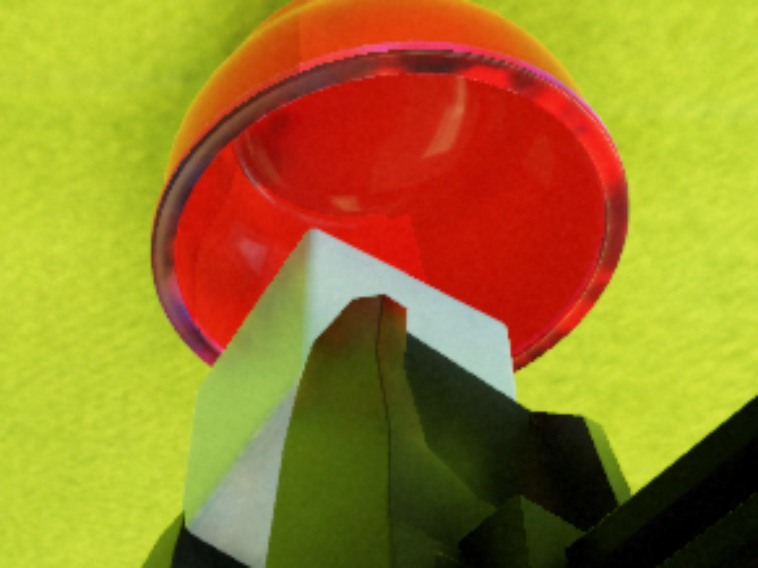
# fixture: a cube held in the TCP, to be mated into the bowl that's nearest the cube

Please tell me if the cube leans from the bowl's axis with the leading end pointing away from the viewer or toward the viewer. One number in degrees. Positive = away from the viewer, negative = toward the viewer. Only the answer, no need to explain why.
10
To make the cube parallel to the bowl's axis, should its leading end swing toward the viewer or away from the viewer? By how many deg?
10° toward
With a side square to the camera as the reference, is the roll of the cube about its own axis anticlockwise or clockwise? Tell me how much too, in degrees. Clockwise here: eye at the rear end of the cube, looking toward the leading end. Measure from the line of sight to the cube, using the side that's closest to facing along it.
32° clockwise
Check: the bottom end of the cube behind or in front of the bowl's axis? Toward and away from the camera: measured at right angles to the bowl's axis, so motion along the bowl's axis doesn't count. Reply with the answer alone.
Behind
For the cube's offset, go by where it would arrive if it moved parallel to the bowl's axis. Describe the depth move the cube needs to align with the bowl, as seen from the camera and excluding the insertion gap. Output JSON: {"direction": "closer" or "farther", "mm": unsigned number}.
{"direction": "closer", "mm": 9}
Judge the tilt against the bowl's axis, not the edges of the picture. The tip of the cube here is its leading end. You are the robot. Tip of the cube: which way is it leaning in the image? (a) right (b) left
a
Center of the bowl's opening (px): [387, 256]
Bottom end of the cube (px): [347, 356]
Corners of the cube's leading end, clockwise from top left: [311, 219], [510, 321], [378, 475], [193, 389]
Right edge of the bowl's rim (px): [606, 221]
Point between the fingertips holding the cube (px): [331, 471]
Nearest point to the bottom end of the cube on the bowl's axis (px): [391, 282]
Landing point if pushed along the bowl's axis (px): [343, 331]
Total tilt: 11°
